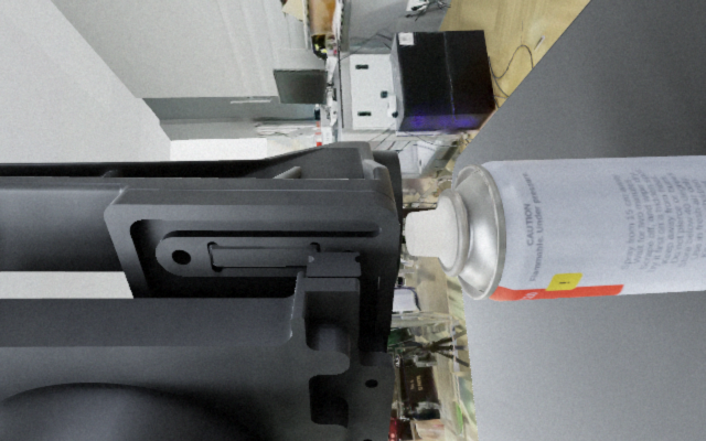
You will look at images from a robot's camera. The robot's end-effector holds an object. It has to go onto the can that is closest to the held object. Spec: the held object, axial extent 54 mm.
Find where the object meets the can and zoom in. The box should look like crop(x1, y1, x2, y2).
crop(310, 130, 500, 320)
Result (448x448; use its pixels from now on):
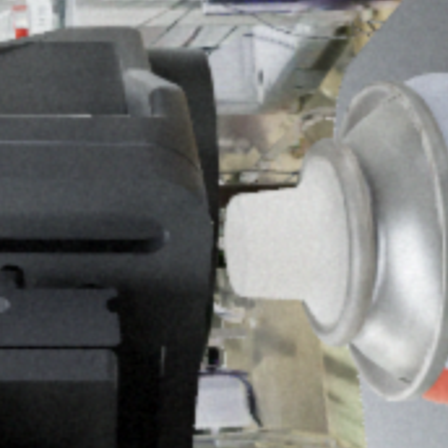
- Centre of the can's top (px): (233, 246)
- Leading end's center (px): (196, 208)
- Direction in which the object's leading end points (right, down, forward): [1.00, 0.01, 0.02]
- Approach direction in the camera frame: [1.00, -0.04, 0.08]
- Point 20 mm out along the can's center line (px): (107, 251)
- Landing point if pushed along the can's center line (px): (222, 207)
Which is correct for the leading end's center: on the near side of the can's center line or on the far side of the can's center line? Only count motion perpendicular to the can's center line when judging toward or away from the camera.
Far side
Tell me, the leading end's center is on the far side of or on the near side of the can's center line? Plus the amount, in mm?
Far side, 7.5 mm
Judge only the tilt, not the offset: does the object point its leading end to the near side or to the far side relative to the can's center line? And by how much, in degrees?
Near side, 3°
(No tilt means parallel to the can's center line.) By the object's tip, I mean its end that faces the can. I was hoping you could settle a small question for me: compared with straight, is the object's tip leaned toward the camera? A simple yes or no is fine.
Yes
